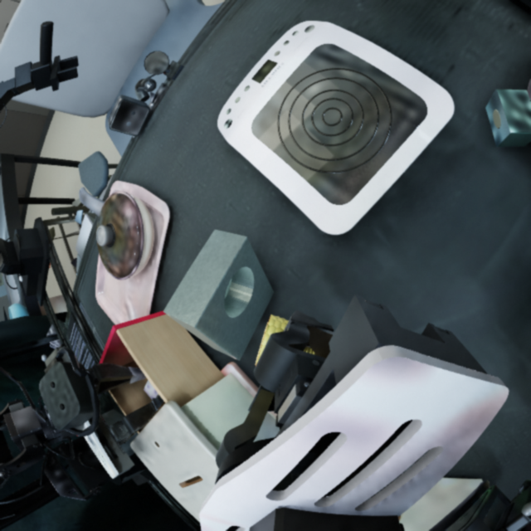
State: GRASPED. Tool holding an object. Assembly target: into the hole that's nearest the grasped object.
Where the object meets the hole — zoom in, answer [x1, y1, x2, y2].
[120, 280, 320, 480]
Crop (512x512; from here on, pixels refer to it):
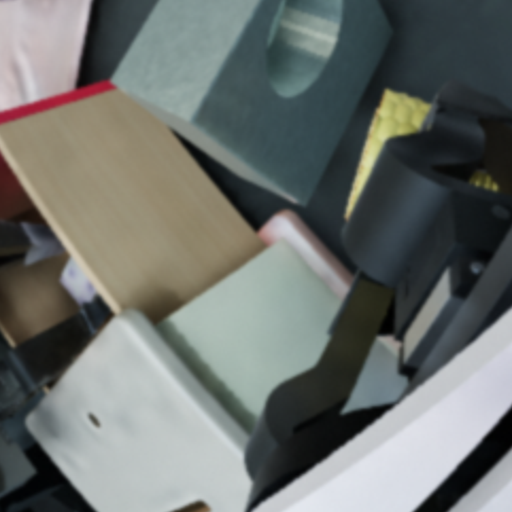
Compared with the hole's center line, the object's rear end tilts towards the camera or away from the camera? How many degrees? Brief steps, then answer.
If it were straight, the object would be seen about 69° from end-on
It's seen about 89° from end-on
Its rear end leans 89 - 69 = 20° away from the camera, so its leading end points towards the camera
So: away, 20°
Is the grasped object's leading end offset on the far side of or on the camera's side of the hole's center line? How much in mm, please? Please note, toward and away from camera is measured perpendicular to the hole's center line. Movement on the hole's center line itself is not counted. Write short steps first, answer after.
Leading end at [361, 163], hole at [307, 33]
Gap along the axis ≈ 40.4 mm
Pushed straight in, it lands at [230, 107]
Its miss has a component of 44.4 px towards the camera
Scale that way ≈ 1.8 px/mm
Offset = 44.4 / 1.8 = 24.7 mm
So: camera's side, 24.7 mm
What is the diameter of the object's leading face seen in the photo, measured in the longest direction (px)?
155 px
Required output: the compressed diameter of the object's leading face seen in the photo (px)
3 px
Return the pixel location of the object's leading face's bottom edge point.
[339, 237]
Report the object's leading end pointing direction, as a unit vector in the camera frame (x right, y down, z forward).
[-0.96, -0.26, 0.08]
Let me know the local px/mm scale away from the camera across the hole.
1.6
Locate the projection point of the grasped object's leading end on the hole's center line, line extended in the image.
[428, 74]
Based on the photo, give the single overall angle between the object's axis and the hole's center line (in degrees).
21°
